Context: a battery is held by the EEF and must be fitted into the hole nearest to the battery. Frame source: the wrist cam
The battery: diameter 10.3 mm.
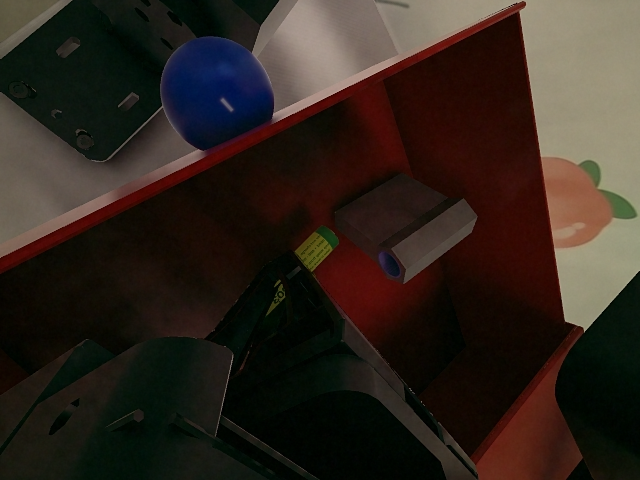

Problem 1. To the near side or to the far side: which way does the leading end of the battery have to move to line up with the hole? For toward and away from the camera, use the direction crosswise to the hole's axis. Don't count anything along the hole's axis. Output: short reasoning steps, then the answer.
Leading end at (332,232), hole at (389,264)
Gap along the axis ≈ 11.4 mm
Pushed straight in, it lands at (353,219)
Its miss has a component of 4.1 px to the far side
Scale that way ≈ 1.22 px/mm
Offset = 4.1 / 1.22 = 3.4 mm
Answer: near side

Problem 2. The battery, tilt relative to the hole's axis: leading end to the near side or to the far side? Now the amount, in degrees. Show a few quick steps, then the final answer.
If it were straight, the battery would be seen about 65° from end-on
It's seen about 75° from end-on
Its rear end leans 75 - 65 = 10° to the far side, so its leading end points to the near side
Answer: near side, 10°

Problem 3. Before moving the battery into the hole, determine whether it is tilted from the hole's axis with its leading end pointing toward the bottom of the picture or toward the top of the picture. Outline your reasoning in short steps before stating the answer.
Leading end at (332,232)
10 mm back along its center line: (314,249)
If it were straight, that would be at (312,244)
The difference has a component of 5.6 px toward the bottom of the picture
At about 2.54 px/mm, that's 5.6 / 2.54 = 2.2 mm
Its rear end leans asin(2.2 / 10) = 13° that way, so its leading end points toward the top of the picture
Answer: up

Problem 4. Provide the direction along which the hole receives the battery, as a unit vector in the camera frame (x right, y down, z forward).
[0.79, -0.48, 0.37]

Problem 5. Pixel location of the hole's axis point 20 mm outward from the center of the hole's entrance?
(351,291)

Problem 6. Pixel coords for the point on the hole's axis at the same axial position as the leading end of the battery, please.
(368,279)
